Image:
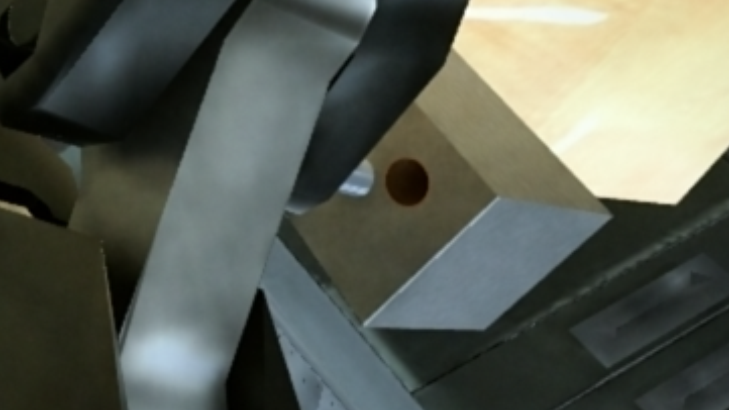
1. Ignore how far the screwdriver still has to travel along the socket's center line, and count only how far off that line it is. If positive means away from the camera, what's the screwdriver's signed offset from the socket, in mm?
-2.0 mm

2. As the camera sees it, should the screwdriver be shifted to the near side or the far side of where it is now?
the far side
